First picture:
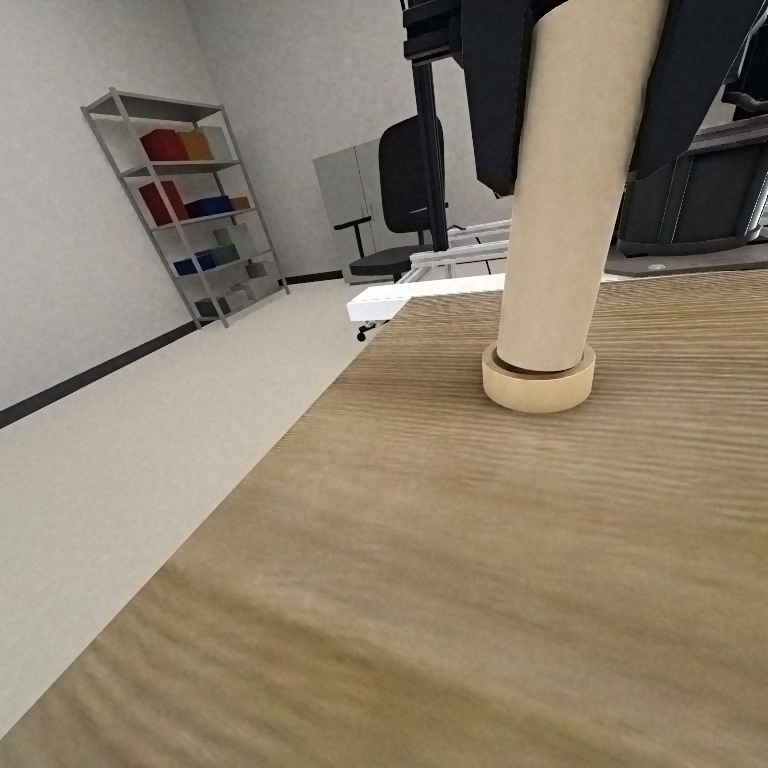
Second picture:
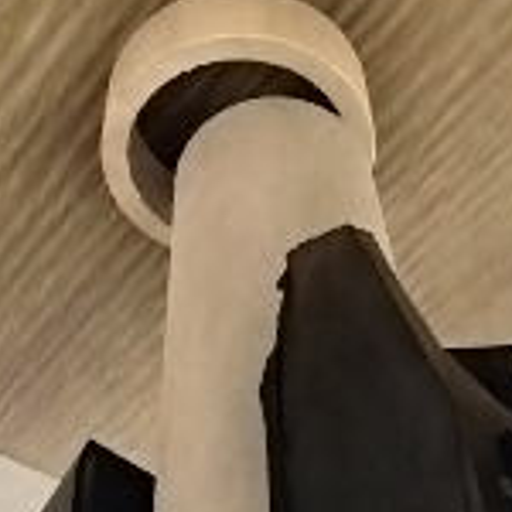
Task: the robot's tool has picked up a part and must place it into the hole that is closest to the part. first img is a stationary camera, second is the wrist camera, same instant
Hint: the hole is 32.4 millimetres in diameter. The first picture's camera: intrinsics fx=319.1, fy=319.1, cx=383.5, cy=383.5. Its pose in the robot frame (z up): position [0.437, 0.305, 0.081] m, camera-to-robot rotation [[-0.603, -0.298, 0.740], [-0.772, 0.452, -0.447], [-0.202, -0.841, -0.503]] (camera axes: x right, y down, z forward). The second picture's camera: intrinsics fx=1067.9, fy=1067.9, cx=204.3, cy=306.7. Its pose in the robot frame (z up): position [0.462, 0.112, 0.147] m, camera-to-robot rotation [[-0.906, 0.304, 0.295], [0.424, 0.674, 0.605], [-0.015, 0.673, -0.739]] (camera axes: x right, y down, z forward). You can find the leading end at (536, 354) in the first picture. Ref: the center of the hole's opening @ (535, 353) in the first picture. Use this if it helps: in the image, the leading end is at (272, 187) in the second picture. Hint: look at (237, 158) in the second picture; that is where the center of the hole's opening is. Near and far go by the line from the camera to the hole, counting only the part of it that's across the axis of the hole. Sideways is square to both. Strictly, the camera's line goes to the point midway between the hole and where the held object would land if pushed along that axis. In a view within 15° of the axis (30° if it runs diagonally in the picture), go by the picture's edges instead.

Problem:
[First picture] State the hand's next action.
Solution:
Swing the part's back end 6° left and 4° to the near side, pivoting on its leading end. Shift the part 6.0 mm to the far side. Then slide it straight in.
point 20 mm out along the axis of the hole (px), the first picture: (537, 305)
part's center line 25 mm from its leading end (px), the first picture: (548, 287)
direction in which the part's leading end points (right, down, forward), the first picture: [0.07, 0.87, 0.49]
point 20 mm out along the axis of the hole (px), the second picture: (238, 243)
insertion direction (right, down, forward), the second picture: [0.02, -0.67, 0.74]
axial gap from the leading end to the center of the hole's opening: 2.9 mm
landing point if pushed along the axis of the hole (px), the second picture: (272, 175)
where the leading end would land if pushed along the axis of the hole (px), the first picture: (536, 360)

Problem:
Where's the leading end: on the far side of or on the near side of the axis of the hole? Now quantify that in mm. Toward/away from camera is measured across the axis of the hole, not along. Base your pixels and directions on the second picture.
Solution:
3.3 mm to the far side

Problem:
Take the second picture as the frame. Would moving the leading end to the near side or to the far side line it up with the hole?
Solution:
near side
